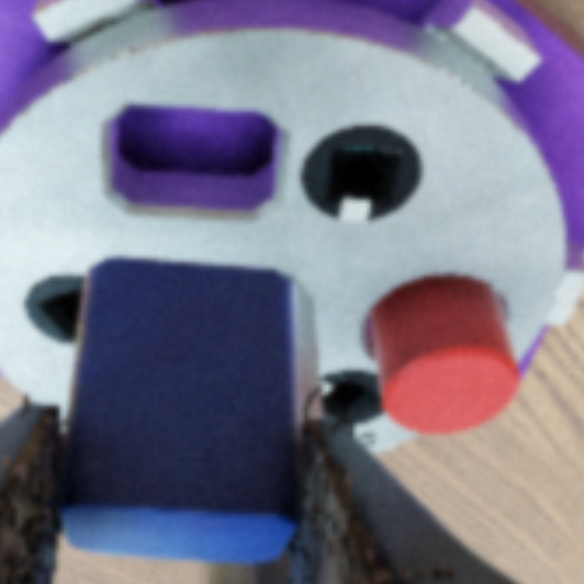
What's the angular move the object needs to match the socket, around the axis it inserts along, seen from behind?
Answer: 2 degrees counterclockwise
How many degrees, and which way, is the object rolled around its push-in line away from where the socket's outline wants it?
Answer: 2° clockwise.
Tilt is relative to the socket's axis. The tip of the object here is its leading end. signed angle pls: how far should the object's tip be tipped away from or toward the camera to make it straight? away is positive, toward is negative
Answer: +10°
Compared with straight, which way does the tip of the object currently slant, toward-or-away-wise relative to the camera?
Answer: Toward the camera
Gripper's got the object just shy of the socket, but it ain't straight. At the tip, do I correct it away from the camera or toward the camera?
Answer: Away
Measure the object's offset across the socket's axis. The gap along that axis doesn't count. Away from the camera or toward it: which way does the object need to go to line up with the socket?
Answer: away
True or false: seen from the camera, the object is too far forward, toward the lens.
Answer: True
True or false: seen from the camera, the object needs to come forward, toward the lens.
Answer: False
